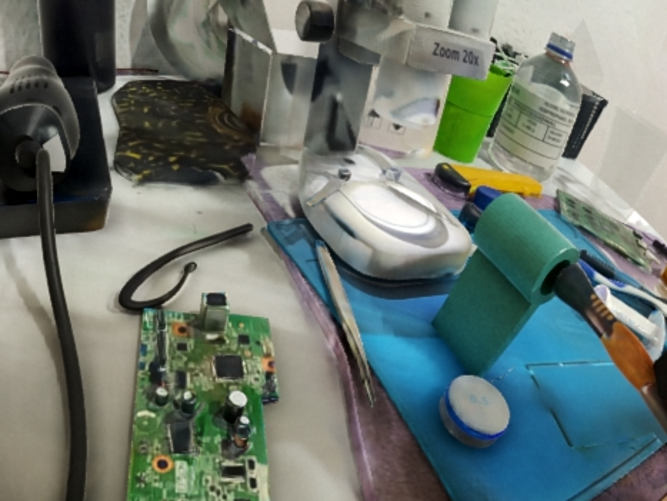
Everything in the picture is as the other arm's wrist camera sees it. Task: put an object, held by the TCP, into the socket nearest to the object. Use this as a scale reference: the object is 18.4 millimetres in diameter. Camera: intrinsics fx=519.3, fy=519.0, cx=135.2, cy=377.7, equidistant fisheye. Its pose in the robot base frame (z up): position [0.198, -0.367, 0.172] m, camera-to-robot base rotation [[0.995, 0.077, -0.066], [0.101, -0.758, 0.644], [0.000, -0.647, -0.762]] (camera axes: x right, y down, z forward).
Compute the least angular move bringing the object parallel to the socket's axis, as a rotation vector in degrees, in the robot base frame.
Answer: [-2, -1, 0]

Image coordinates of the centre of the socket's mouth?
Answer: [555, 277]

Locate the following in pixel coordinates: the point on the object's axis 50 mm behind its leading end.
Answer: [633, 361]

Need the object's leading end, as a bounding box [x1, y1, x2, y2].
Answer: [550, 261, 575, 289]

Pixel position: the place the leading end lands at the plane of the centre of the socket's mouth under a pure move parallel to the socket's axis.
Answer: [559, 271]

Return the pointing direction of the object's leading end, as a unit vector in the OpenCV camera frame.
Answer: [-0.25, -0.76, 0.60]

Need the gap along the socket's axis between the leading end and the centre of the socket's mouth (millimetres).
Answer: 2.7 mm

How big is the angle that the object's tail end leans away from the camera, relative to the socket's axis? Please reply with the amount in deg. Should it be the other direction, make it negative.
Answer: 1

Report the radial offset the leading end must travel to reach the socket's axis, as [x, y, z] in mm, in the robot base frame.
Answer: [0.1, 0.0, -3.7]

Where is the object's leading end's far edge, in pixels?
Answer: [567, 280]

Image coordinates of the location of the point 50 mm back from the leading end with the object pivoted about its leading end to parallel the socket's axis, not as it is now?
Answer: [635, 358]

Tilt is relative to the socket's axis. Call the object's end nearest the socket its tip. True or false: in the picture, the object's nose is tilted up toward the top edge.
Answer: True

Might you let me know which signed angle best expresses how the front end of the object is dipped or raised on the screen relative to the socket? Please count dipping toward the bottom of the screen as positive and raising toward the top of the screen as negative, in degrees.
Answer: -2°

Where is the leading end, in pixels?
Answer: [563, 275]

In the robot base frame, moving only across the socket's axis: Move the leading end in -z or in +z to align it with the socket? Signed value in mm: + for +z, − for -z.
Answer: -3.7

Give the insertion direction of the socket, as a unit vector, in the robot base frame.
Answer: [-0.35, 0.94, 0.00]

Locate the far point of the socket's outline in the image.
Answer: [561, 283]

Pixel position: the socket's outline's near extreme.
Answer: [549, 271]

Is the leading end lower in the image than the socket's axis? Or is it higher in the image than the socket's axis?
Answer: Higher

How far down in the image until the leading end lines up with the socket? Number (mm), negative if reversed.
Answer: 3.3
